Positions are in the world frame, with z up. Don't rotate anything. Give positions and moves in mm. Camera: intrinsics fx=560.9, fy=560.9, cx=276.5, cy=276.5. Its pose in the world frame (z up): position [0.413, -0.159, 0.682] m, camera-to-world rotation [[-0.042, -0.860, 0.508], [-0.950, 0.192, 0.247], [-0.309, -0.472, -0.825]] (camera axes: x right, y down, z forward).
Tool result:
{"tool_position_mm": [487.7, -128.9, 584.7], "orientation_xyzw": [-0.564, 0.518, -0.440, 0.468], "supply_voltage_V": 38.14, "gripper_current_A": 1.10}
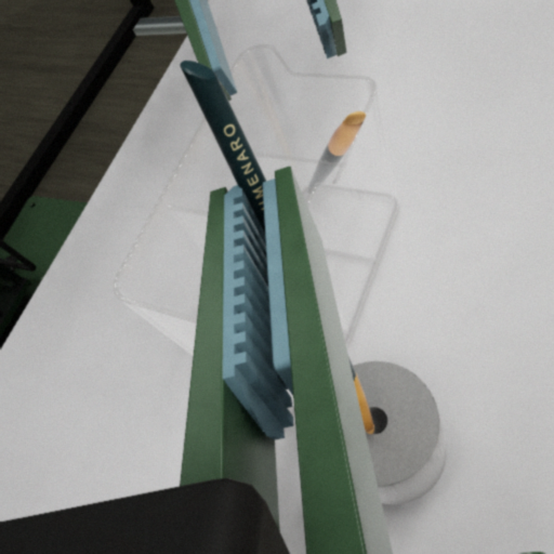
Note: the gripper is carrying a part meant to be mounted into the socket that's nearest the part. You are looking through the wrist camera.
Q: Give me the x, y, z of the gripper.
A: [487.7, -128.9, 584.7]
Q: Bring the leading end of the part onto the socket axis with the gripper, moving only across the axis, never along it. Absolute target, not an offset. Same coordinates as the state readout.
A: [492.6, -130.2, 584.7]
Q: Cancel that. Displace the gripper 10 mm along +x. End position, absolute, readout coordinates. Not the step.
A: [497.7, -128.9, 584.7]
